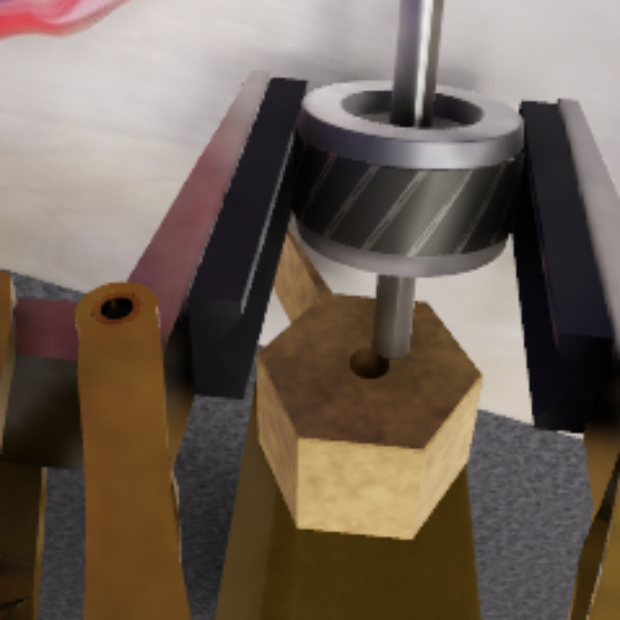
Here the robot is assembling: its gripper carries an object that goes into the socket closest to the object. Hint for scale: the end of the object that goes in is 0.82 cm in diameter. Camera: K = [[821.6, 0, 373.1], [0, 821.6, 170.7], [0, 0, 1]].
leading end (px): (390, 350)
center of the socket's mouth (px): (369, 363)
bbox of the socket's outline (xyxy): [349, 348, 390, 379]
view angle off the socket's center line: 43 deg
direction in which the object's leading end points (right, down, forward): [-0.07, 0.94, 0.34]
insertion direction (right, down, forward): [-0.06, 0.83, 0.55]
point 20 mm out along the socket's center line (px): (374, 294)
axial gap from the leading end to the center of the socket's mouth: 3.8 mm
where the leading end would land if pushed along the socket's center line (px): (389, 363)
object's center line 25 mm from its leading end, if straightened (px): (398, 261)
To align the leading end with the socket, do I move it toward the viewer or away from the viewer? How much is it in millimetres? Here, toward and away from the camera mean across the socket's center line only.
0.6 mm toward
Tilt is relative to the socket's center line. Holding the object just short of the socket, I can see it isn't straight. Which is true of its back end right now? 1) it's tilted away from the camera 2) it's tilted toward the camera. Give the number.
1
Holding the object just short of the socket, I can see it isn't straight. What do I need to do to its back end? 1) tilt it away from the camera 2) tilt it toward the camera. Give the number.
2
